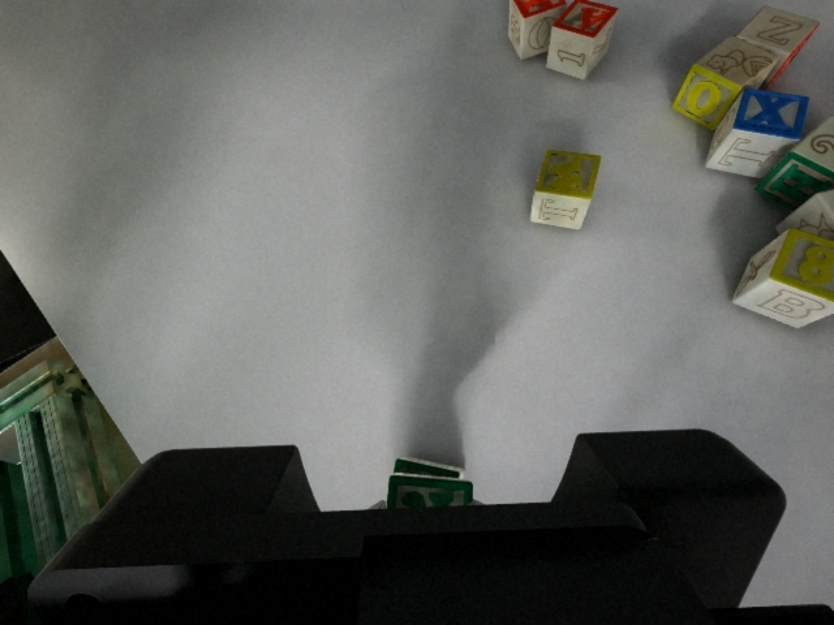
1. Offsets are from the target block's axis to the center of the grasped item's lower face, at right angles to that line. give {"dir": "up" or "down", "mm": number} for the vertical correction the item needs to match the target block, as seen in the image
{"dir": "up", "mm": 4.5}
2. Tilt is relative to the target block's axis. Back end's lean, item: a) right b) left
a
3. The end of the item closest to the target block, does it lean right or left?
It leans left.
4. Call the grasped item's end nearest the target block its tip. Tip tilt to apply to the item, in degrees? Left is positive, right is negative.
-11°
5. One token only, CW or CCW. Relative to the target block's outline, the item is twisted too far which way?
CCW
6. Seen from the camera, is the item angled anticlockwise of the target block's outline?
Yes
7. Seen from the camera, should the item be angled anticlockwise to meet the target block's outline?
No
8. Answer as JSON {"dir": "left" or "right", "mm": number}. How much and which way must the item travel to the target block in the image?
{"dir": "left", "mm": 3.0}
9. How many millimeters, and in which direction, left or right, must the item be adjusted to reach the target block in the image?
3.0 mm, left
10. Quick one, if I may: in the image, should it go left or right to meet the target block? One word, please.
left
